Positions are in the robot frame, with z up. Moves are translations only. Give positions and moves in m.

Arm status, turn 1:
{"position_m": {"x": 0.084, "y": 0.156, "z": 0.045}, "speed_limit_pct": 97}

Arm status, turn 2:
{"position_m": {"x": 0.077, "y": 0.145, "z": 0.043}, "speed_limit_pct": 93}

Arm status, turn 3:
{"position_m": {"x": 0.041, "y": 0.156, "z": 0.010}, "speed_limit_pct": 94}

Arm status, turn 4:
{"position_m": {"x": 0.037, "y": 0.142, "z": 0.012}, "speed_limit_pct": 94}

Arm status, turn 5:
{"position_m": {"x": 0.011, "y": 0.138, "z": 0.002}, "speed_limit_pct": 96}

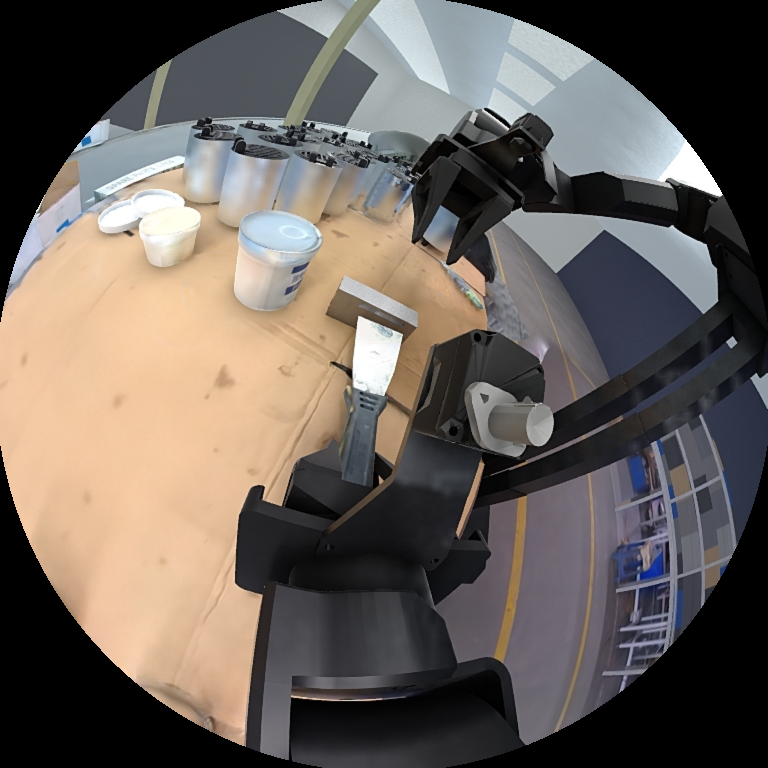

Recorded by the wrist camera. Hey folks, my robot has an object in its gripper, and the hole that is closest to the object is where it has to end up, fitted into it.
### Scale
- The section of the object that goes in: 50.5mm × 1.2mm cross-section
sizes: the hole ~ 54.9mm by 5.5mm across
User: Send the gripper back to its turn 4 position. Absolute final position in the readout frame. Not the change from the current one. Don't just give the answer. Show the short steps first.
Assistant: Now at {"x": 0.011, "y": 0.138, "z": 0.002}
Move by {"x": 0.026, "y": 0.004, "z": 0.010}
x: 0.011 + 0.026 = 0.037
y: 0.138 + 0.004 = 0.142
z: 0.002 + 0.010 = 0.012
So: {"x": 0.037, "y": 0.142, "z": 0.012}
